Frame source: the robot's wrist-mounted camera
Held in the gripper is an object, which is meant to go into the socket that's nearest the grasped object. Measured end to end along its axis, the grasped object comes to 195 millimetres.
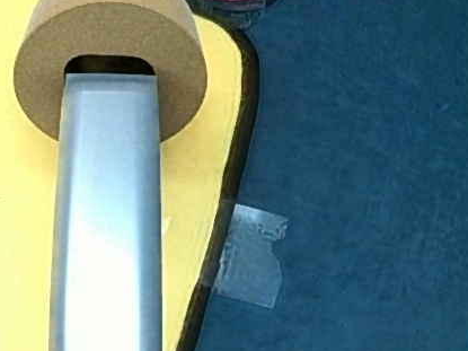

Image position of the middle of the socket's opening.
[109, 85]

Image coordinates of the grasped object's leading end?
[111, 73]

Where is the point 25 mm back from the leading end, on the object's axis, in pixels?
[110, 123]

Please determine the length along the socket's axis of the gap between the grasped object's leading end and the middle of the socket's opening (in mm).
2

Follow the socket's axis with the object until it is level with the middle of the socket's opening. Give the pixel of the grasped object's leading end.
[111, 71]

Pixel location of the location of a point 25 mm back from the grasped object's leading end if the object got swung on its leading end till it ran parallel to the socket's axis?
[110, 110]

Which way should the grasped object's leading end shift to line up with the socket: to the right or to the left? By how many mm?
1 mm left

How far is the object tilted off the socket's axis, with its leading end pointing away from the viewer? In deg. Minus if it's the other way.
-17.6

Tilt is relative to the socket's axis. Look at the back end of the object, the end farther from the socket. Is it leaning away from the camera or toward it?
Away

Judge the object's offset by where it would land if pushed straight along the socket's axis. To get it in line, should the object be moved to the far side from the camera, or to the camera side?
To the far side from the camera, 8 mm.

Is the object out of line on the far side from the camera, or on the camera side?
On the camera side, 8 mm.

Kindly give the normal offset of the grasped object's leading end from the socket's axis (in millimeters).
8
